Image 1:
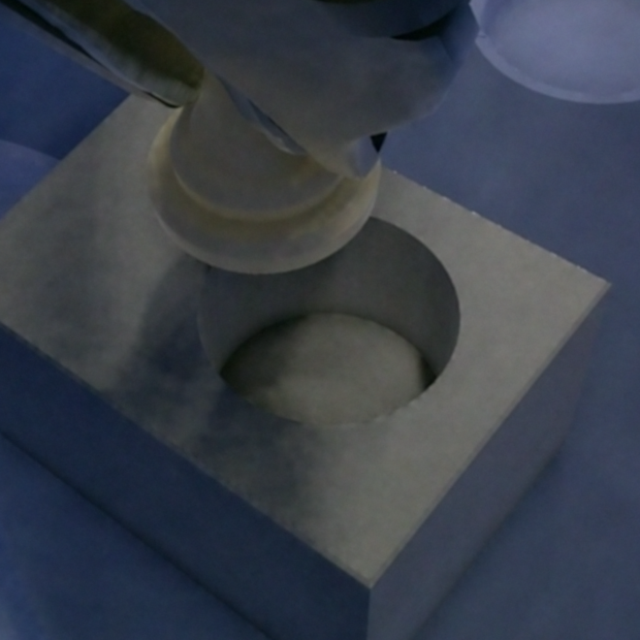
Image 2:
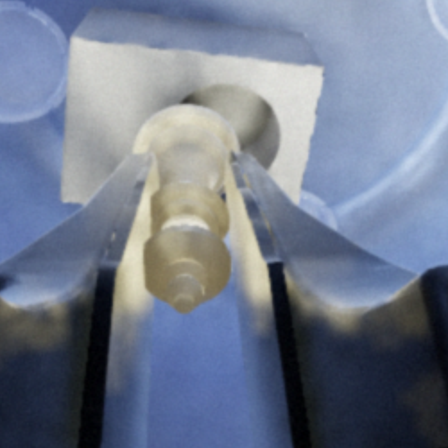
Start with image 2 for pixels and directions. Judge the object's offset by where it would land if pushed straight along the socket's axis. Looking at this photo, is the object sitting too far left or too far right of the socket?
It's sitting too far left.

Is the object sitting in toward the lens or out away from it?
in
